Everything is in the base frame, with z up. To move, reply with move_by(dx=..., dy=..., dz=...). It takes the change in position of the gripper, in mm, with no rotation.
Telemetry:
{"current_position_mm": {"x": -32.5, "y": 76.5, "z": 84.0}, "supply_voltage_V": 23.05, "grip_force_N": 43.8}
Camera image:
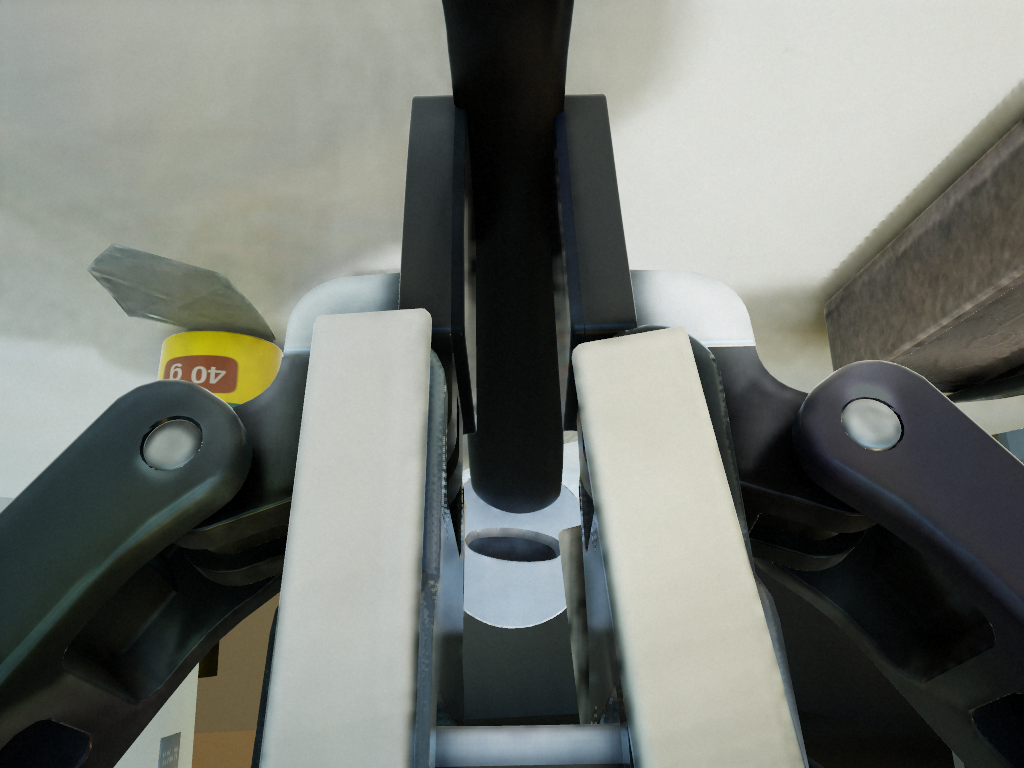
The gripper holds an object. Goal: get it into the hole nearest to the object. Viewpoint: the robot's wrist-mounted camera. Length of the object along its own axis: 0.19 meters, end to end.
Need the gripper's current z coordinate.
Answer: 84.0 mm

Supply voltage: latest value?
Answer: 23.05 V
